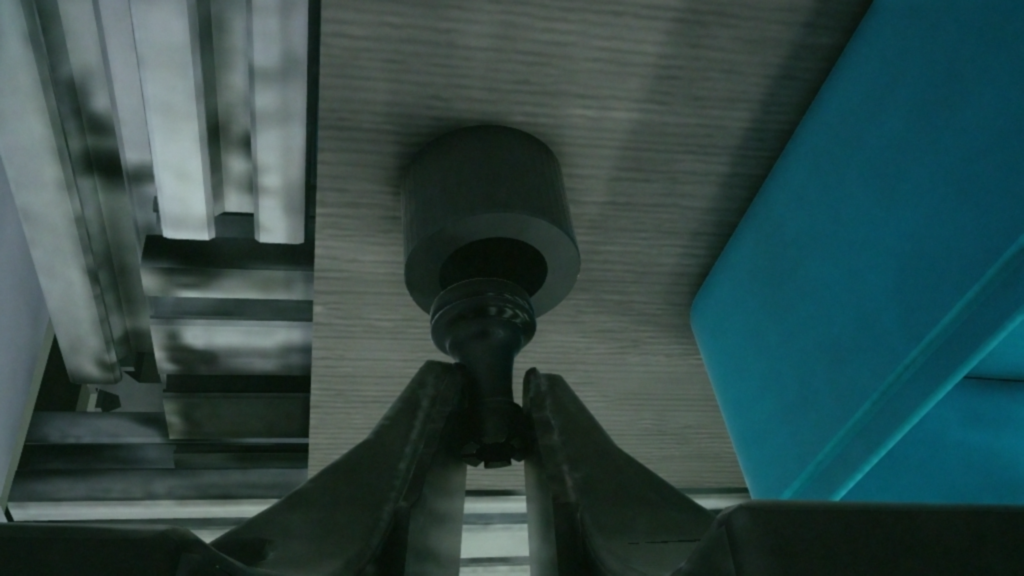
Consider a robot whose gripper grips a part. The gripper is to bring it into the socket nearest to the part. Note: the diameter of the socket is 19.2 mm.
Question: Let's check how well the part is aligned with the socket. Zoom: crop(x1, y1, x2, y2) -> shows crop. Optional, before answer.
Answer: crop(260, 140, 650, 530)
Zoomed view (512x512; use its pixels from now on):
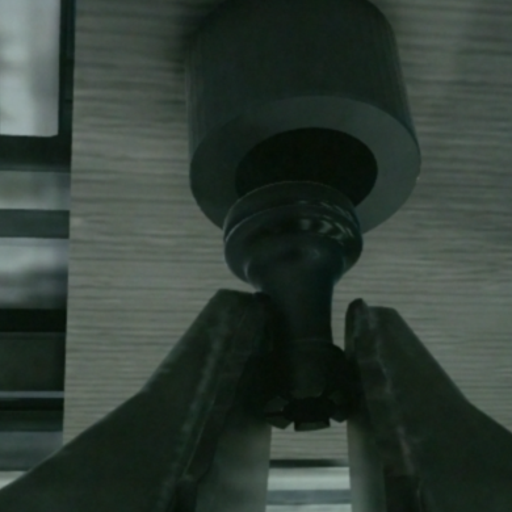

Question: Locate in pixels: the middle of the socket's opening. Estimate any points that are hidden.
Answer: [306, 177]

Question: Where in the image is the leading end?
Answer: [290, 220]

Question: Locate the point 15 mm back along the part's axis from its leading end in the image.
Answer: [300, 319]

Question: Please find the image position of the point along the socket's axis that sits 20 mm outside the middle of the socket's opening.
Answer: [321, 298]

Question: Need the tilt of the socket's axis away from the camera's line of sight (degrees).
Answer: 49

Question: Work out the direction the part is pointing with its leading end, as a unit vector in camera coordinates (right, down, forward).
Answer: [-0.10, -0.80, 0.60]

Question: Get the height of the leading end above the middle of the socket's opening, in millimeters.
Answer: 8

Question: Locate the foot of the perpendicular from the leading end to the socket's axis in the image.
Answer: [312, 221]

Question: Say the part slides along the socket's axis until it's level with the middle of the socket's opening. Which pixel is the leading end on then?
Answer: [285, 175]

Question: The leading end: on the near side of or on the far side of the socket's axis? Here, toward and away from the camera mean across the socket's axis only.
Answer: Near side

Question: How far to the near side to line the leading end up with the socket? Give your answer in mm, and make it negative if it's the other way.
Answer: -1

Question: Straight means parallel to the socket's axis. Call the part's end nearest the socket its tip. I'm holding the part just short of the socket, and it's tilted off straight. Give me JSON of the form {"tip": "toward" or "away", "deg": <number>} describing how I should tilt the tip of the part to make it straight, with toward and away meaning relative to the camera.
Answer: {"tip": "away", "deg": 4}

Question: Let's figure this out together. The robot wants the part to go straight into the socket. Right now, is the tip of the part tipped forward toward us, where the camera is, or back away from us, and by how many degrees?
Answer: Forward toward us, 4 degrees.
